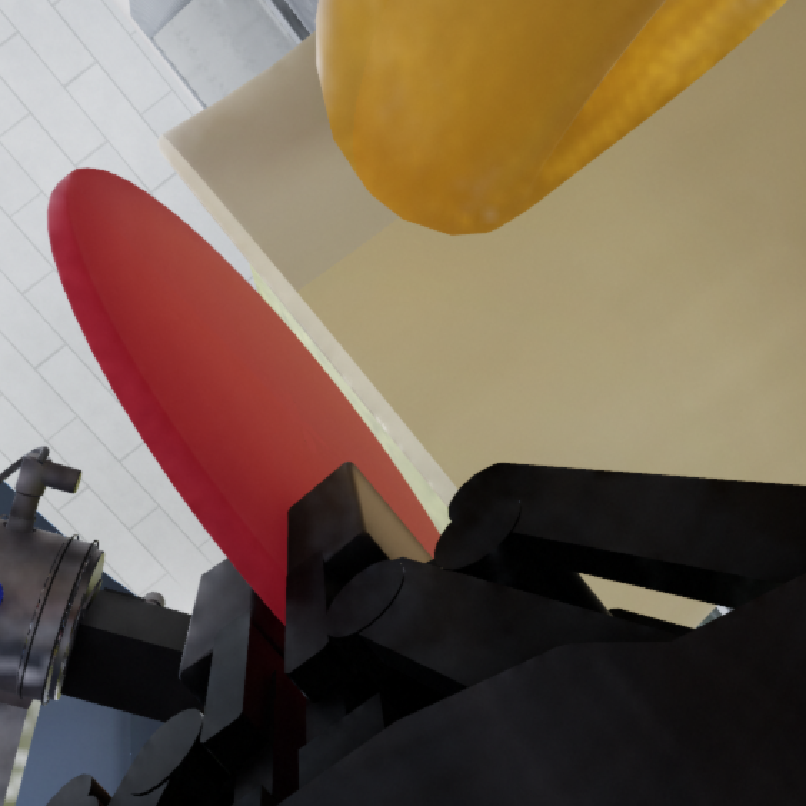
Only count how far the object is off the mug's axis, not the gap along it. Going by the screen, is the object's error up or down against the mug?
The error is up on the screen.

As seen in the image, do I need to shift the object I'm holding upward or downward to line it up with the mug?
downward

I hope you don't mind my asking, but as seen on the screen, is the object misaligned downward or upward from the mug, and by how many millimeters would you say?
Upward, 4.1 mm

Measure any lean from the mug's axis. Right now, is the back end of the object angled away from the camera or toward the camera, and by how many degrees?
Away from the camera, 8 degrees
